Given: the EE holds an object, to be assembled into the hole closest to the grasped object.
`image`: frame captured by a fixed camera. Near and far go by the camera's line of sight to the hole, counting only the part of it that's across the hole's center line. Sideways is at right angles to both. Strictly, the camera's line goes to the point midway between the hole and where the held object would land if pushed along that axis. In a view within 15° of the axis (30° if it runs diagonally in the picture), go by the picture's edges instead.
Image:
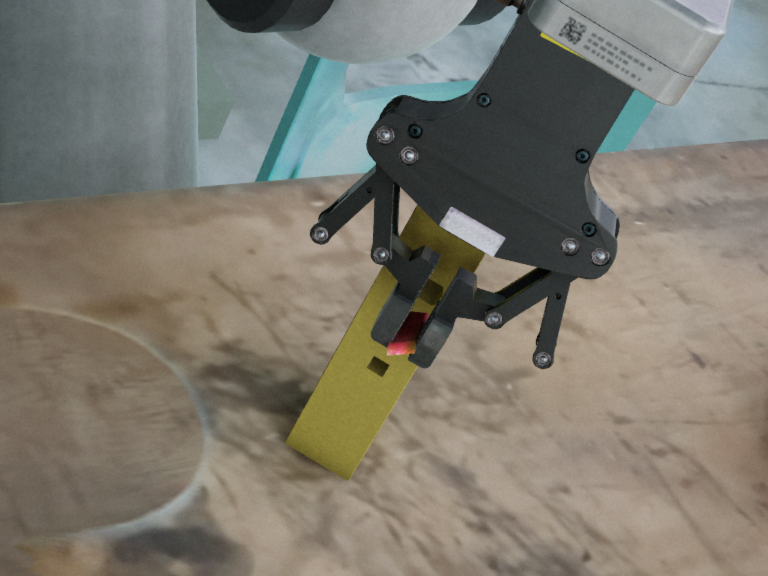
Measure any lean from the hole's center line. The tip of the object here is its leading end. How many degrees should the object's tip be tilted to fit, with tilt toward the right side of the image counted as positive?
4°
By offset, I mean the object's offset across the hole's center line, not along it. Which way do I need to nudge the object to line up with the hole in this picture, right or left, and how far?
Left, 2.9 mm
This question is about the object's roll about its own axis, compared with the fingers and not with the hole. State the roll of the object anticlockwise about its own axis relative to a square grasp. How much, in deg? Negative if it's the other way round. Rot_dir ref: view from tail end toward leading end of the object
26
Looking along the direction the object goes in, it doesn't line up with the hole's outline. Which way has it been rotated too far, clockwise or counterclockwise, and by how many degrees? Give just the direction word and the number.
counterclockwise 25
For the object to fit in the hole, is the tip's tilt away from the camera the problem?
Yes
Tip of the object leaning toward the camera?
No
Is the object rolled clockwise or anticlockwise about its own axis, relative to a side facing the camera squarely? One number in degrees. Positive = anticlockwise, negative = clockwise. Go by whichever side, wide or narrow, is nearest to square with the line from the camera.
19
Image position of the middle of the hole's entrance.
(423, 288)
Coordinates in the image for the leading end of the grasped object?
(416, 315)
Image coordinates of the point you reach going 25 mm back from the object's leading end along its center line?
(401, 349)
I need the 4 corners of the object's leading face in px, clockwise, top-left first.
(404, 308), (428, 311), (428, 322), (404, 319)
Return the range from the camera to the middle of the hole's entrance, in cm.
64.7 cm
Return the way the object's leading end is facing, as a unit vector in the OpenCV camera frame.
[0.21, -0.46, 0.86]
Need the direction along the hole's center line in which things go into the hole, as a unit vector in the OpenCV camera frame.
[0.34, -0.51, 0.79]
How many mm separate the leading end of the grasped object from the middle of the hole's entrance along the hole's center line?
15.9 mm
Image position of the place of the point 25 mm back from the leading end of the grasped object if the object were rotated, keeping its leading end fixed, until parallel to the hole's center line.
(392, 353)
